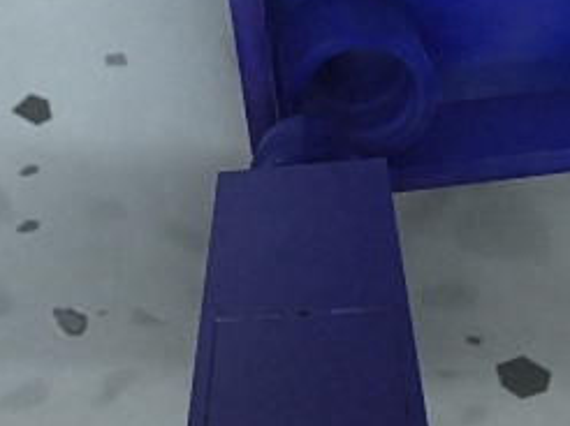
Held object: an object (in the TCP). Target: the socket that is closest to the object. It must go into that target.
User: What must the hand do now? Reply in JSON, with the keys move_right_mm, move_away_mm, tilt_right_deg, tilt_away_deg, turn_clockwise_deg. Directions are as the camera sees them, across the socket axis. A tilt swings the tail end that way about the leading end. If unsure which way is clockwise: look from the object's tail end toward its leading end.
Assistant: {"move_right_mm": 13.0, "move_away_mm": -4.2, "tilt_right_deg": 3, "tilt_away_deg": 1, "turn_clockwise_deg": 0}

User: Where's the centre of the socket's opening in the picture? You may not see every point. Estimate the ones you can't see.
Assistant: [361, 99]

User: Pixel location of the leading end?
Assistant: [308, 155]

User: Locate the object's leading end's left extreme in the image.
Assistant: [259, 162]

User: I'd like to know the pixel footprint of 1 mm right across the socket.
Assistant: 4.7

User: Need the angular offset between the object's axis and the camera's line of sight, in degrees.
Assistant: 33°

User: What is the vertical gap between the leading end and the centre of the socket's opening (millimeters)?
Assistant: 11 mm

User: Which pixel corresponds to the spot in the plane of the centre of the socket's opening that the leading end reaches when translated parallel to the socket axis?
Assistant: [304, 127]
